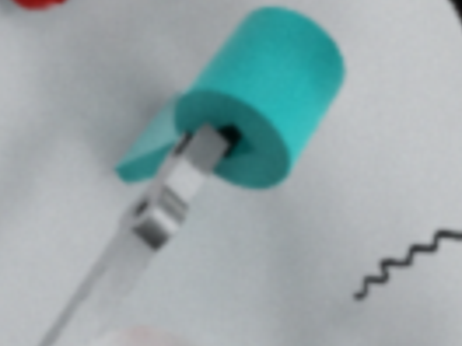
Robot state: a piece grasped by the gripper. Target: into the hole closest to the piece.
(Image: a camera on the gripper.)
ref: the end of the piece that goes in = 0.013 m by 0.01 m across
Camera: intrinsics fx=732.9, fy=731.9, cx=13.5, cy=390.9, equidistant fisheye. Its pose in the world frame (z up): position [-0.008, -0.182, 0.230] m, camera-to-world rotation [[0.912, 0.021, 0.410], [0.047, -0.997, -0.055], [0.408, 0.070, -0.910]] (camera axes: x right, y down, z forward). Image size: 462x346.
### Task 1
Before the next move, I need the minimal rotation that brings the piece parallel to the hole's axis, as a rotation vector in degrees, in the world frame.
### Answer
[-4, 3, -4]

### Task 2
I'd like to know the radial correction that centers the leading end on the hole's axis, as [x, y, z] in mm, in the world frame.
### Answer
[4.1, -3.0, 4.5]

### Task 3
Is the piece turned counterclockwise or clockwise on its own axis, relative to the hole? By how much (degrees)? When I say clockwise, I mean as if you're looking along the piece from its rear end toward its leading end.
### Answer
Hard to tell from this view: somewhere between 22.0° clockwise and 10.0° counterclockwise. I'd look again from closer, or from another side.

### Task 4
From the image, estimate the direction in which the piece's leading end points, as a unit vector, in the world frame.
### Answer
[0.54, 0.84, 0.09]

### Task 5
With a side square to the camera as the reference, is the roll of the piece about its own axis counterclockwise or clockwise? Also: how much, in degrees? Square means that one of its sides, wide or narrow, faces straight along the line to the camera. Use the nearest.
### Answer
Hard to tell from this view: somewhere between 45.0° clockwise and 12.0° clockwise. A closer look or another angle would help.

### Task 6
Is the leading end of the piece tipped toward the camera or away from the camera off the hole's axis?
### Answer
Toward

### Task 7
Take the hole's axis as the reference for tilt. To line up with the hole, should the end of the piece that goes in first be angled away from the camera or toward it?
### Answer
away

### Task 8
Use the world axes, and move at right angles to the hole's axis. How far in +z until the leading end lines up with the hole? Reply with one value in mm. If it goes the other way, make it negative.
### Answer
4.5

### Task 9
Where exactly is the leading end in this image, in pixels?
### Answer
(207, 137)

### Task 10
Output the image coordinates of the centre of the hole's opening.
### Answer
(230, 141)

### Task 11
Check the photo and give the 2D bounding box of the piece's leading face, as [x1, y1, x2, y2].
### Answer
[184, 121, 230, 152]

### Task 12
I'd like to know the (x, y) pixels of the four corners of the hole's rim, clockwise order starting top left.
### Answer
(204, 133), (233, 123), (256, 150), (226, 159)

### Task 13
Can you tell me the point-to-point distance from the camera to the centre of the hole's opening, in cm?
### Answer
22.9 cm

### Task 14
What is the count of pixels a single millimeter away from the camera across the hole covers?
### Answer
1.9

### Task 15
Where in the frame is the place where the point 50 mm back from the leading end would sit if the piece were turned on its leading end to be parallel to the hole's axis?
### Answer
(121, 255)

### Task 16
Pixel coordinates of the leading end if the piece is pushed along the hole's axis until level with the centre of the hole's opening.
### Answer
(210, 132)

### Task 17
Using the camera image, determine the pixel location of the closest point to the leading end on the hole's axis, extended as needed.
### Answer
(226, 146)
